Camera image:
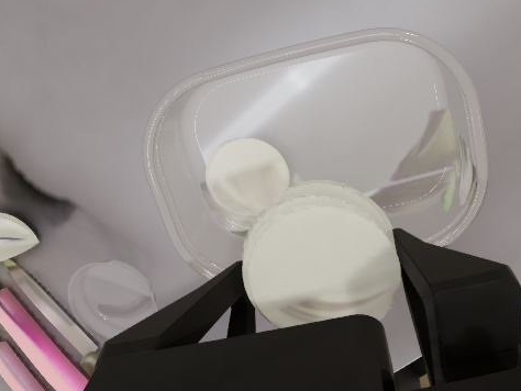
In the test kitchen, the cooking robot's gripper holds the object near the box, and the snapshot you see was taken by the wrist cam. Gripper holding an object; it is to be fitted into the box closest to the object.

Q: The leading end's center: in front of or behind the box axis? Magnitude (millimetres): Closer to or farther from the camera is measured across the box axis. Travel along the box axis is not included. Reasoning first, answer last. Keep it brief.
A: Leading end at (322, 241), box at (312, 172)
Gap along the axis ≈ 14.6 mm
Pushed straight in, it lands at (323, 226)
Its miss has a component of 52.5 px away from the viewer
Scale that way ≈ 2.26 px/mm
Offset = 52.5 / 2.26 = 23.2 mm
Answer: Behind, 23.2 mm
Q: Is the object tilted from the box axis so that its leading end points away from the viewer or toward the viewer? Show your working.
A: Leading end at (322, 241)
30 mm back along its center line: (319, 276)
If it were straight, that would be at (319, 281)
The difference has a component of 4.9 px toward the viewer
At about 2.52 px/mm, that's 4.9 / 2.52 = 1.9 mm
Its tail end leans asin(1.9 / 30) = 4° that way, so its leading end points away from the viewer
Answer: Away
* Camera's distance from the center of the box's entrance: 19.6 cm
